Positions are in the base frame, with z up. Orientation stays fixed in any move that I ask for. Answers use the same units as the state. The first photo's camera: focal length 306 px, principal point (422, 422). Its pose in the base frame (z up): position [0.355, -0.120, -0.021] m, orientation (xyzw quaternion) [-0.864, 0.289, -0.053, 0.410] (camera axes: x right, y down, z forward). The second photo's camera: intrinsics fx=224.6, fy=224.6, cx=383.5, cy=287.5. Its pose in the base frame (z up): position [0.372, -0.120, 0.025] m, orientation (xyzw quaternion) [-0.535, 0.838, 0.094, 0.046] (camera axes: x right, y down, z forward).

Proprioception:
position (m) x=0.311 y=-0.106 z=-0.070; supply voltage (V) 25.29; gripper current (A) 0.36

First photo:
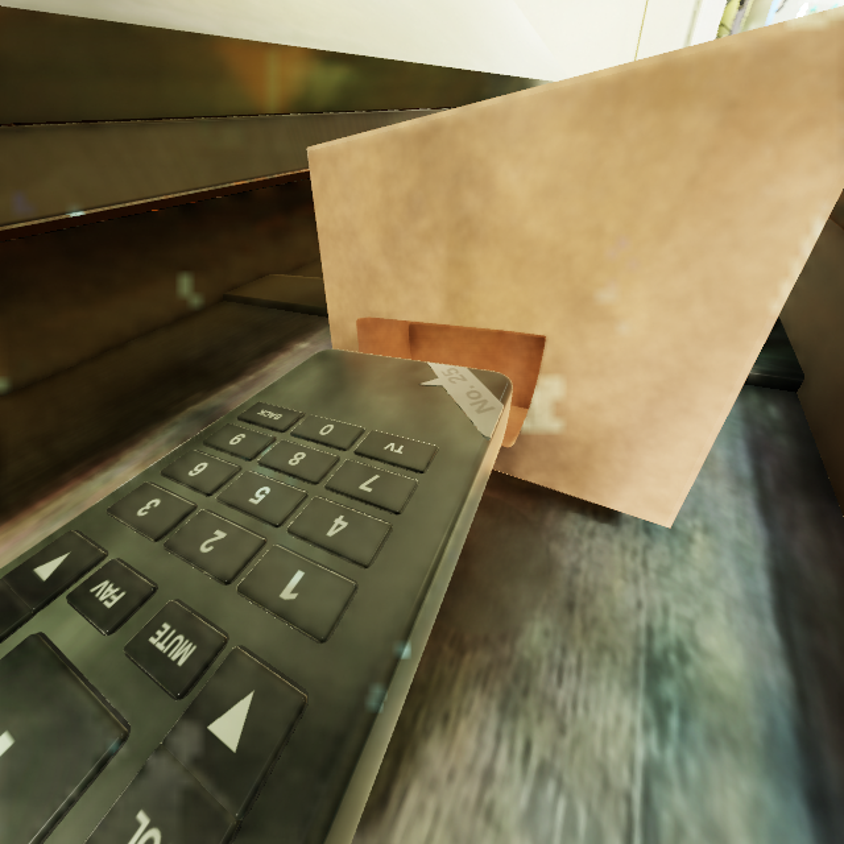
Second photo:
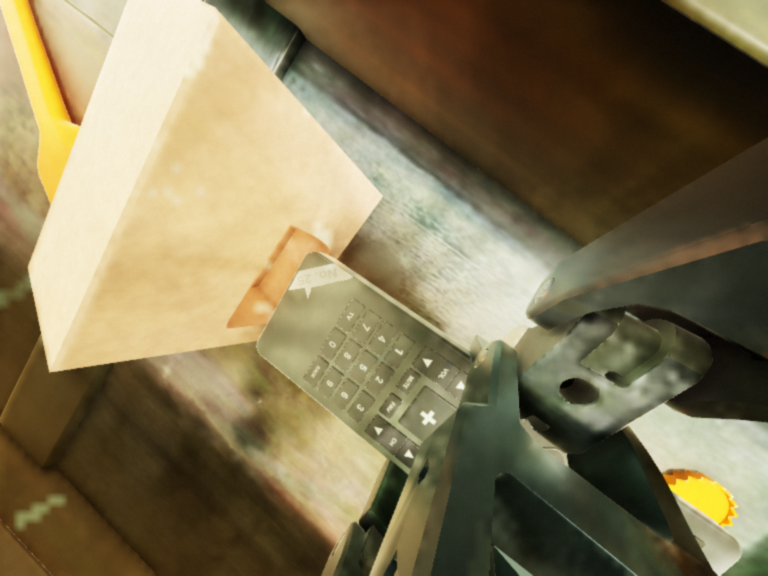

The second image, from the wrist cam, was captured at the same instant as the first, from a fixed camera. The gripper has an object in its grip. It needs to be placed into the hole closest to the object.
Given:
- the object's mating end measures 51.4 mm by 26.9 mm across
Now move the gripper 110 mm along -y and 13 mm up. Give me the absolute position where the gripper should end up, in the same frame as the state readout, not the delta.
x=0.311 y=-0.216 z=-0.057
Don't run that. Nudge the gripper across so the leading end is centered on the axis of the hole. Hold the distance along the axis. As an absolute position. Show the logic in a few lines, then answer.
Now at x=0.311 y=-0.106 z=-0.070
Move by x=0.002 y=-0.001 z=0.005
x: 0.311 + 0.002 = 0.313
y: -0.106 - 0.001 = -0.107
z: -0.070 + 0.005 = -0.065
Answer: x=0.313 y=-0.107 z=-0.065
